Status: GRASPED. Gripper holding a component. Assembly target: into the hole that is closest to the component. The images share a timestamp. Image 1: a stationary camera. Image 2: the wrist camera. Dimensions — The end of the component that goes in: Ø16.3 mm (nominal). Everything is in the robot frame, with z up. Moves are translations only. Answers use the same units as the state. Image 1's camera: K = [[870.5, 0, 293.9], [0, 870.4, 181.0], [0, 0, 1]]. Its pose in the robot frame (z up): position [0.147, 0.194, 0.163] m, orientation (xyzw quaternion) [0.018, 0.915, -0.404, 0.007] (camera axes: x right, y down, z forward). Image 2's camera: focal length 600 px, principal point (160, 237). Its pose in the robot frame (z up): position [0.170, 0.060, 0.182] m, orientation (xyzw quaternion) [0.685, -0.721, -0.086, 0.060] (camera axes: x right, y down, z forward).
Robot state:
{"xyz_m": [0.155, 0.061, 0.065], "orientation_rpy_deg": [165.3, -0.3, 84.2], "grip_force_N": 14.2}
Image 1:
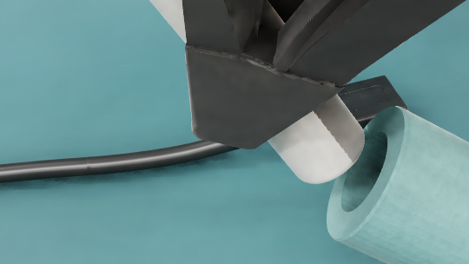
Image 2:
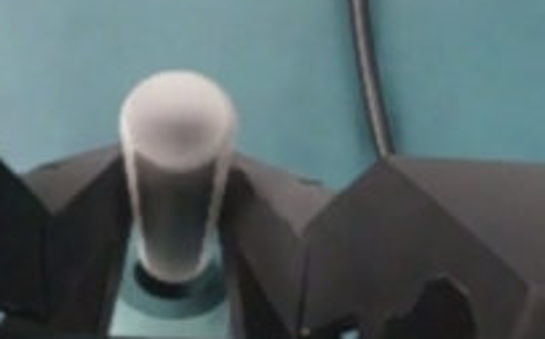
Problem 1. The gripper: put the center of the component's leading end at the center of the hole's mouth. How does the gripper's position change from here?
[-0.006, 0.001, -0.003]

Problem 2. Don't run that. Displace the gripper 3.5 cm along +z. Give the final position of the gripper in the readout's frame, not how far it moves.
[0.155, 0.061, 0.100]
